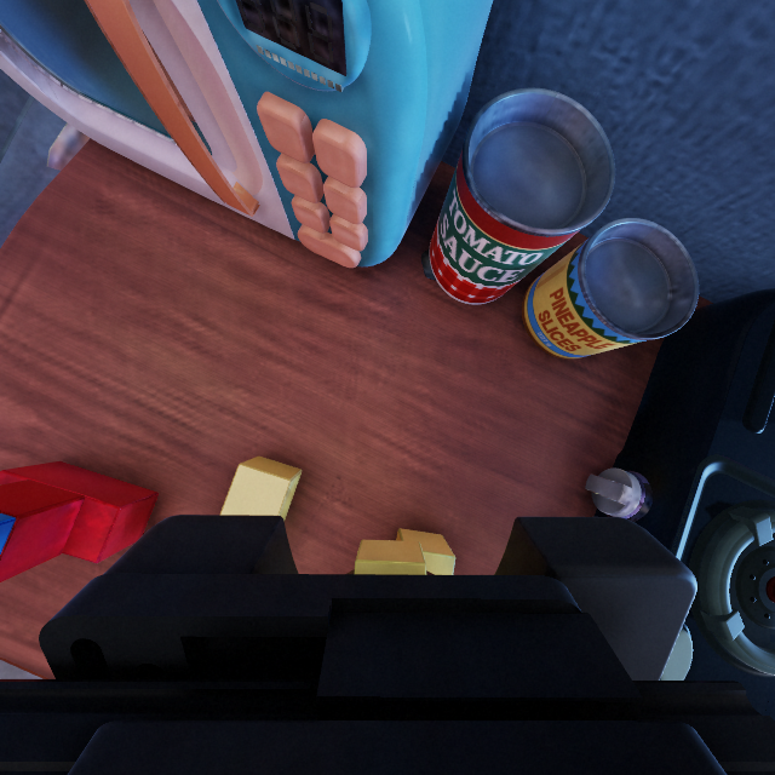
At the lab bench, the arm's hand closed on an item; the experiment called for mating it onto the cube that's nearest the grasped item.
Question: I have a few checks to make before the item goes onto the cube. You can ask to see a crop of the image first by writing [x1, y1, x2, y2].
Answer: [220, 420, 470, 670]
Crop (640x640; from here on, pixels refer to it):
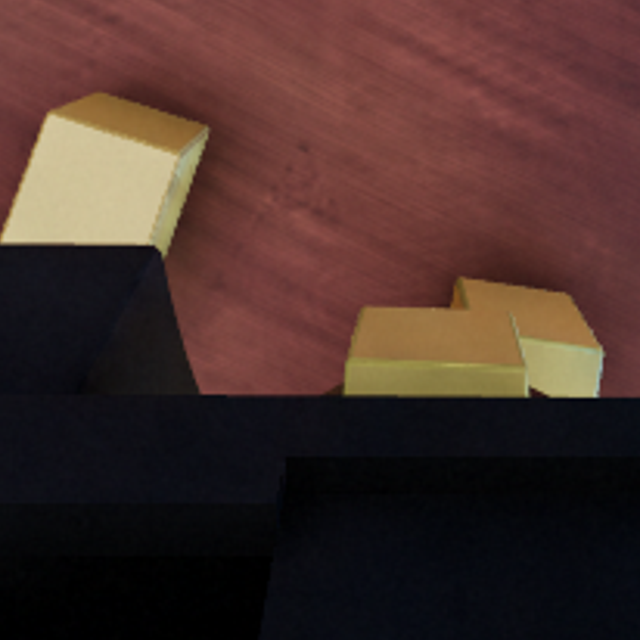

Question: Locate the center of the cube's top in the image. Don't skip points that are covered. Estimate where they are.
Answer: [527, 413]

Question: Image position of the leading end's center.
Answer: [433, 386]

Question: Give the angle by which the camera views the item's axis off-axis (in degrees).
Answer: 20°

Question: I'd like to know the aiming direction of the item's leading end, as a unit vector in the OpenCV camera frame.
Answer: [0.00, 0.19, 0.98]

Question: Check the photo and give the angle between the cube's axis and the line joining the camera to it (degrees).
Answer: 30°

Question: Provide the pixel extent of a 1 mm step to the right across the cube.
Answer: 4.8

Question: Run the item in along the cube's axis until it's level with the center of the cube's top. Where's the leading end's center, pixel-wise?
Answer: [430, 365]

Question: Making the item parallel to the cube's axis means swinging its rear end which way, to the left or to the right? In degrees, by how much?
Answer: right, 2°

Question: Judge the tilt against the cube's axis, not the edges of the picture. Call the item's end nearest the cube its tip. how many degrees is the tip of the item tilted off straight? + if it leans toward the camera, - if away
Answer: -7°

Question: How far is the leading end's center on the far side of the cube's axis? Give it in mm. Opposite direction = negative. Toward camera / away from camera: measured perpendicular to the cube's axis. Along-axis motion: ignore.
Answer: -15.2

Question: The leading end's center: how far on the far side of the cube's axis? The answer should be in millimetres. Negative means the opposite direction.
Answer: -15.2

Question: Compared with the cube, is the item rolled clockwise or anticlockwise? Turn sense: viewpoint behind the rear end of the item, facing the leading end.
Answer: anticlockwise

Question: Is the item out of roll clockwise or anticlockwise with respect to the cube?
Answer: anticlockwise
